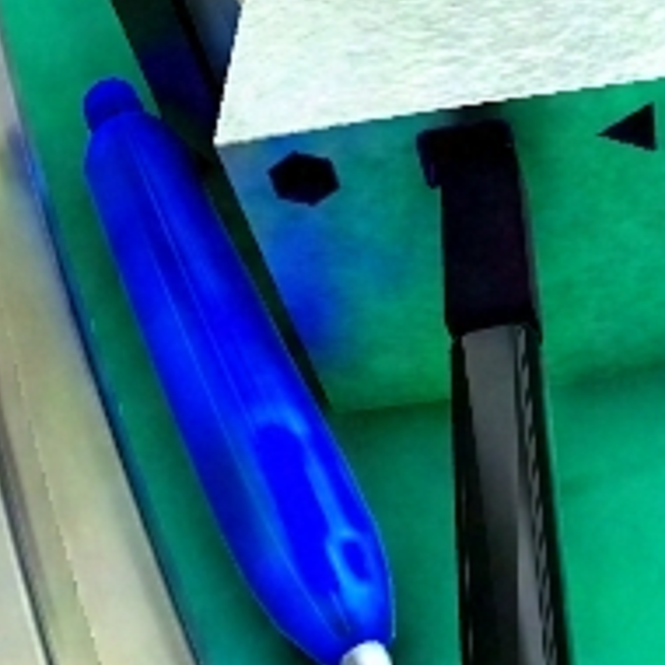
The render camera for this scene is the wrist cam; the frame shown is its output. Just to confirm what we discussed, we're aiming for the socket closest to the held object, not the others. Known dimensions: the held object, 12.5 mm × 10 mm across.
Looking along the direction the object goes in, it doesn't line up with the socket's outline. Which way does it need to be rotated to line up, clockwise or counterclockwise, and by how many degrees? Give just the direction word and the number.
clockwise 5
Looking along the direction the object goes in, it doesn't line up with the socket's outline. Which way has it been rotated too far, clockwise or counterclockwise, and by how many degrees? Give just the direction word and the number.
counterclockwise 5
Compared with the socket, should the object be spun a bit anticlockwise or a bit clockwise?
clockwise
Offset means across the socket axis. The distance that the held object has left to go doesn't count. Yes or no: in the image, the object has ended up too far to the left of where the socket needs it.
No
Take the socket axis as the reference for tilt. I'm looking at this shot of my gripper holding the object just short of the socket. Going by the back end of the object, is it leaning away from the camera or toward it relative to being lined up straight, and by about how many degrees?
Toward the camera, 3°
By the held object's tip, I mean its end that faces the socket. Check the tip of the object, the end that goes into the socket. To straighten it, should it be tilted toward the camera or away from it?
Toward the camera
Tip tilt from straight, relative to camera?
3° away from the camera.
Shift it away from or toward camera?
Toward
